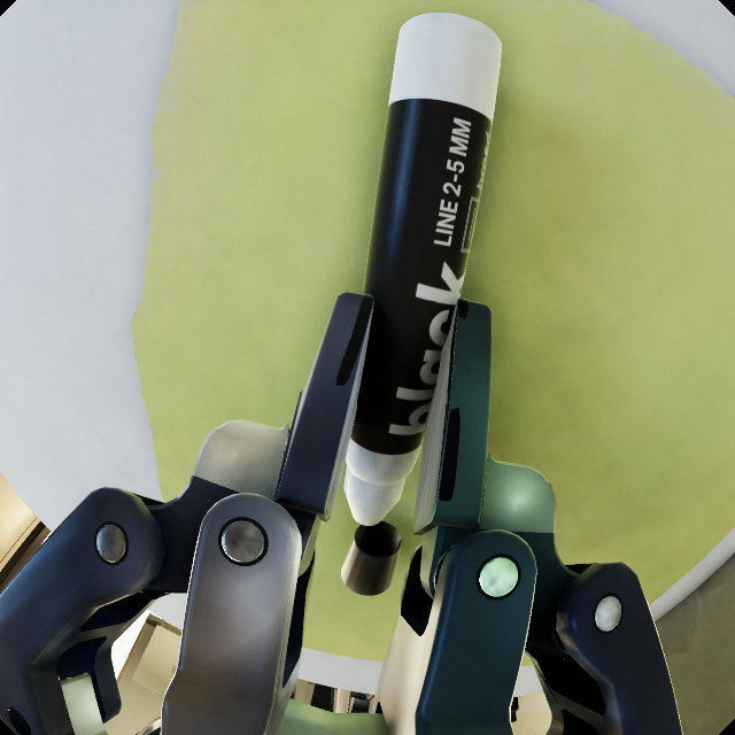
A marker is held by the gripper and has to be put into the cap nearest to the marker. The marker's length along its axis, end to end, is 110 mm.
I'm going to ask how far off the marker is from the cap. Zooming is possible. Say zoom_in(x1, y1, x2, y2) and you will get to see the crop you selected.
zoom_in(180, 320, 480, 620)
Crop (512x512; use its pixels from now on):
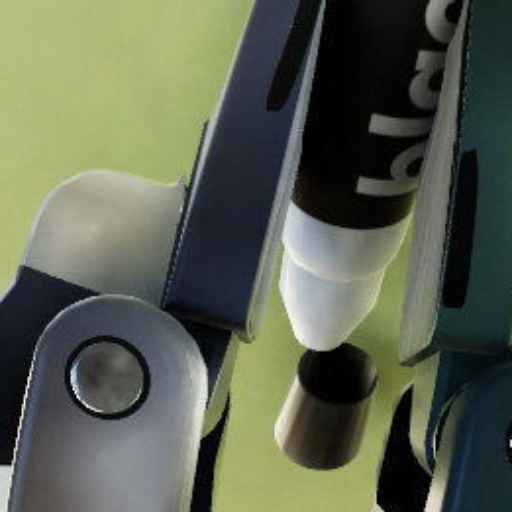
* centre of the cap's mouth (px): (338, 372)
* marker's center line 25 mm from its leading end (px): (345, 208)
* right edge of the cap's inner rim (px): (376, 381)
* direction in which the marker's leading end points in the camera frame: [-0.14, 0.90, 0.42]

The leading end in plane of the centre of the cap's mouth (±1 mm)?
no
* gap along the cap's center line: 18 mm
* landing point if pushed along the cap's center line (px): (304, 392)

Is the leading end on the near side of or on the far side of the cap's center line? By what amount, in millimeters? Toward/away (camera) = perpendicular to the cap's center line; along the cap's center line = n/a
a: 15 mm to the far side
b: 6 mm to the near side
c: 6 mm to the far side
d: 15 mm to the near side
b

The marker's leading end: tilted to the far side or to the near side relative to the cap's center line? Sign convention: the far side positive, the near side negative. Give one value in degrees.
-1

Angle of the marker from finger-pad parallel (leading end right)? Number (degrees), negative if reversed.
1
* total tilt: 1°
